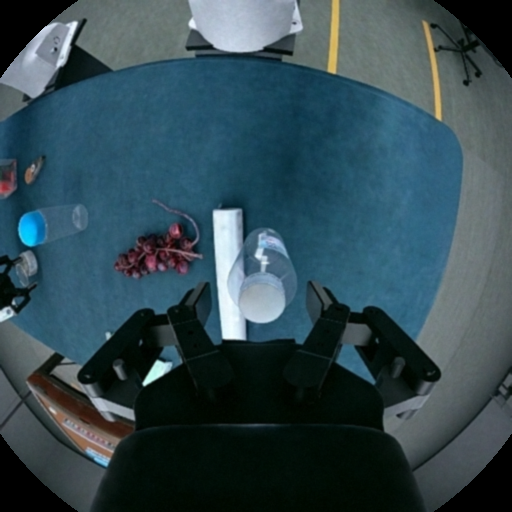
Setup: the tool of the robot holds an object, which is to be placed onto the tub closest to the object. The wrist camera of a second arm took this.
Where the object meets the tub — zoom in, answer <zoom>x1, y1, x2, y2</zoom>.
<zoom>0, 230, 100, 330</zoom>
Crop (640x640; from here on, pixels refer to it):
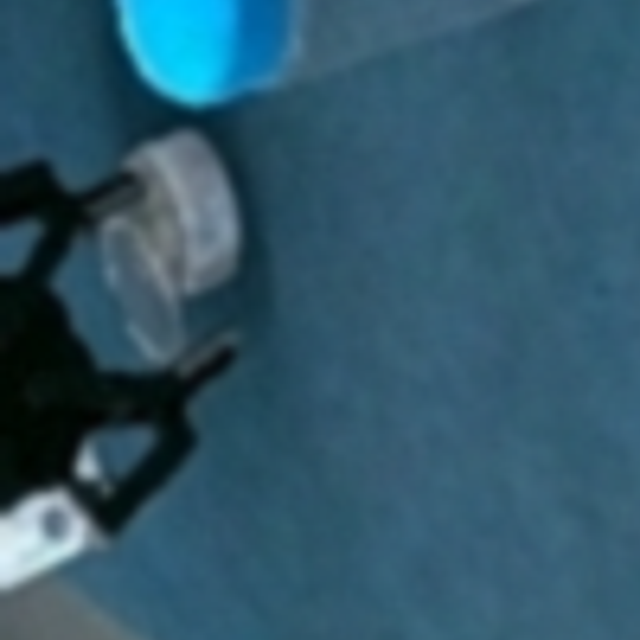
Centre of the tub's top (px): [147, 228]
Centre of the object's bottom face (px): [162, 279]
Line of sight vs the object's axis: 68°
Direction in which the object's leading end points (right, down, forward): [0.03, -0.38, 0.92]
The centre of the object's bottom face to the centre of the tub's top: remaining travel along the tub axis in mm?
Unclear from this far: about 0 to 58 mm. A closer look would help.
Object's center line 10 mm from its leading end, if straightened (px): [143, 288]
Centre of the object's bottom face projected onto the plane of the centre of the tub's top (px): [173, 273]
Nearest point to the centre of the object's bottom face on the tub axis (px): [136, 233]
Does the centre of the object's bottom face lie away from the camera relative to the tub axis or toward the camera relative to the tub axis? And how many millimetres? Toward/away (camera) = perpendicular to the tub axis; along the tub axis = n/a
Hard to tell from this view: probably between 21 mm toward and 7 mm away. I'd look again from closer, or from another side.
